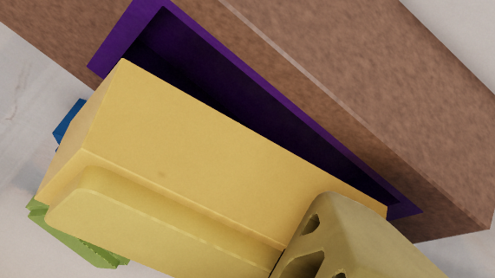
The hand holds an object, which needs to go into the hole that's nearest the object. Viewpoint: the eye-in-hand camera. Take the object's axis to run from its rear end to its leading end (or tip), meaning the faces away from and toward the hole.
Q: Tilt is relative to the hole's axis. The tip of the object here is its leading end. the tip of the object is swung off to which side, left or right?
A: left
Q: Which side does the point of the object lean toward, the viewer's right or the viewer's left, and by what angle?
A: The viewer's left, 11°
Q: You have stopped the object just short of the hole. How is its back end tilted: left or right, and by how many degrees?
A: Right, 11°
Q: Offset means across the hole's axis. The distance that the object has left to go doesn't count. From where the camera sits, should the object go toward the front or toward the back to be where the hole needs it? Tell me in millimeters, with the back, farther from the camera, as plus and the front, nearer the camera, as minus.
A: +6.1 mm
